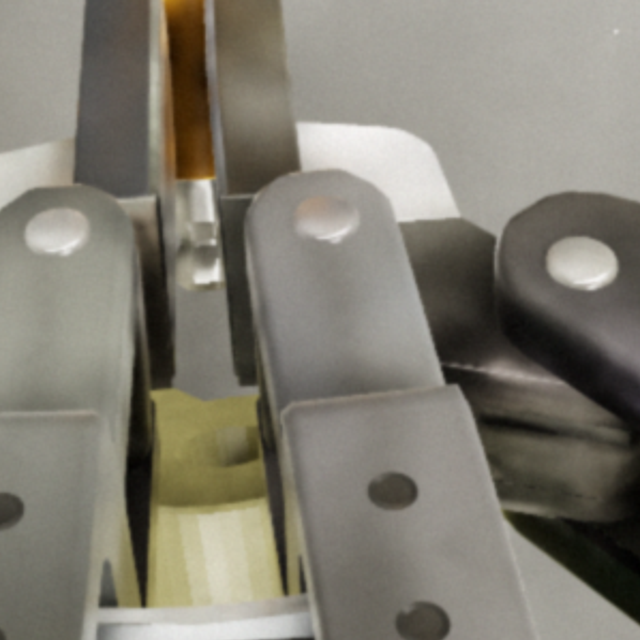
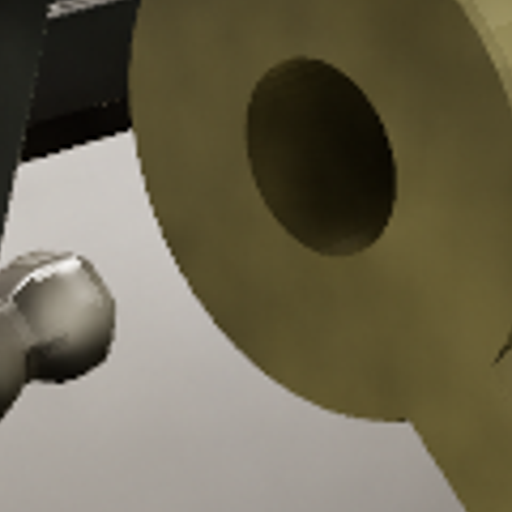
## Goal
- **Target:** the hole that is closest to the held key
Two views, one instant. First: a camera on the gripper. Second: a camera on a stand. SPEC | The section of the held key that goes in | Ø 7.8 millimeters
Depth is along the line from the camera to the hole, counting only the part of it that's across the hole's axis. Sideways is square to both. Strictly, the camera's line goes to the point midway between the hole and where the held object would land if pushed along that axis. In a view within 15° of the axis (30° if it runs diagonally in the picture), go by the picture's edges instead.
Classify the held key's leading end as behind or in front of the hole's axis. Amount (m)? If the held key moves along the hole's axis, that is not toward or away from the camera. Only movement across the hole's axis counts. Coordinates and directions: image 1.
0.002 m behind
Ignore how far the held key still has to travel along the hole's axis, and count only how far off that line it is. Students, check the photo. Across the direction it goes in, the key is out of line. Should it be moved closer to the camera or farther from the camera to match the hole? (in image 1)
Closer
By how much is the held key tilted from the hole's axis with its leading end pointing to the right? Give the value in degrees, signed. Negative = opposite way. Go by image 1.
-5
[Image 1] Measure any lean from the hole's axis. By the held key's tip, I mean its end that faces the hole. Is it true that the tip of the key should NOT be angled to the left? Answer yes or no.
yes
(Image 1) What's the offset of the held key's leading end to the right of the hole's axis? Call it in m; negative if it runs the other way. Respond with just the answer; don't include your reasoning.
0.000
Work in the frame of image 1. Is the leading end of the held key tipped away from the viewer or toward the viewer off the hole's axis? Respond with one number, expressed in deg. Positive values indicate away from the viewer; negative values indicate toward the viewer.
-5
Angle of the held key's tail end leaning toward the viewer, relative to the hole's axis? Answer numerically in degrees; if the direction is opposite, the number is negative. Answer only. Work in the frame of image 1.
-5
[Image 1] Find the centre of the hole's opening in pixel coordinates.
(228, 446)
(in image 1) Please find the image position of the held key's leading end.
(207, 287)
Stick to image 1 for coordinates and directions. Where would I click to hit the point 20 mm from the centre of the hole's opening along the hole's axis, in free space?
(197, 254)
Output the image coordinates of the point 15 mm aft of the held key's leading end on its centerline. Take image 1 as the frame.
(196, 139)
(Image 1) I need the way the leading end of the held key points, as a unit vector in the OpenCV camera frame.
[0.08, 1.00, 0.03]
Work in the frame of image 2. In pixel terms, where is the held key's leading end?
(86, 297)
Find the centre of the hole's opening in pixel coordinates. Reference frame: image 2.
(319, 157)
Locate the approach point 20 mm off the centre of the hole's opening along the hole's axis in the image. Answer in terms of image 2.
(15, 284)
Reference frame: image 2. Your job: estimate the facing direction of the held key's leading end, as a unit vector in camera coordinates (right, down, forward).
[0.63, -0.30, 0.72]
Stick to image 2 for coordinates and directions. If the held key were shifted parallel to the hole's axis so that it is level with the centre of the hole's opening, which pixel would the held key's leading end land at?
(322, 195)
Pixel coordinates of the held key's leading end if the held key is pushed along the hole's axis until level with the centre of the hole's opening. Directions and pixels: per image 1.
(232, 438)
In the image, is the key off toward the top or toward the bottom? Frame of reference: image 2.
Bottom
